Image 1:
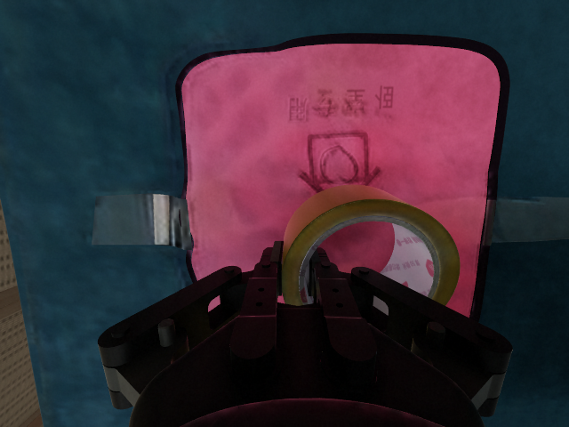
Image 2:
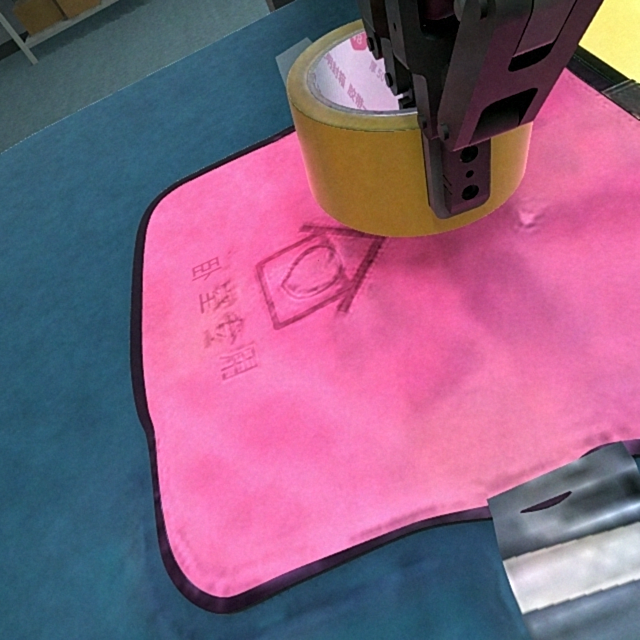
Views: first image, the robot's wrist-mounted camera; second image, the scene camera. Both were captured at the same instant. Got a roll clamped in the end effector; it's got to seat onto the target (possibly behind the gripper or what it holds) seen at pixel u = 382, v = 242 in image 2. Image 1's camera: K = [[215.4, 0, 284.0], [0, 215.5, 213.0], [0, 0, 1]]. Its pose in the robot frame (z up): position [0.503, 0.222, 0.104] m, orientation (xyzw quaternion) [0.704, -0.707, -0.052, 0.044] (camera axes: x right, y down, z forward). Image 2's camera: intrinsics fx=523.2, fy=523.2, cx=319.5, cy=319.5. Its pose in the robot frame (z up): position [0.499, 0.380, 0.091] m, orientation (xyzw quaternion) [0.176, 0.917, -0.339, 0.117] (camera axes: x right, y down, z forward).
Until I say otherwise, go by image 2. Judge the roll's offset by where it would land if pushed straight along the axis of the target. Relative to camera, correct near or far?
Near
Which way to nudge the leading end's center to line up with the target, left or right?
left
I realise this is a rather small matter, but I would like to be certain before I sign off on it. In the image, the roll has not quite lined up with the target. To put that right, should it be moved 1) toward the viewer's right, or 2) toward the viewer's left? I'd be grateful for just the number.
2
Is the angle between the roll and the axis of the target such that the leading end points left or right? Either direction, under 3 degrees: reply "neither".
left
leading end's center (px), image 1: (347, 244)
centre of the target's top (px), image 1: (335, 209)
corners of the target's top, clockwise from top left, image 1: (175, 44), (507, 39), (469, 347), (196, 346)
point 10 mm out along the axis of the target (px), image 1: (338, 210)
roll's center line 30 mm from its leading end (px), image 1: (359, 264)
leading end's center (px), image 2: (409, 164)
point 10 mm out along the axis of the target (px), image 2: (378, 228)
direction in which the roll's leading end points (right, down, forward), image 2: [0.18, 0.63, 0.76]
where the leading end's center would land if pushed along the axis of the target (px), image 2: (424, 220)
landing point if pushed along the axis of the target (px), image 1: (337, 234)
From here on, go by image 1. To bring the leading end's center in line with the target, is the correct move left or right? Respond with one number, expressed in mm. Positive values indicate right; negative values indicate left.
-2.3
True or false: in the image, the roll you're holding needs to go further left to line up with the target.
True
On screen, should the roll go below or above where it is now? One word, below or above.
above
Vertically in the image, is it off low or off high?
Low
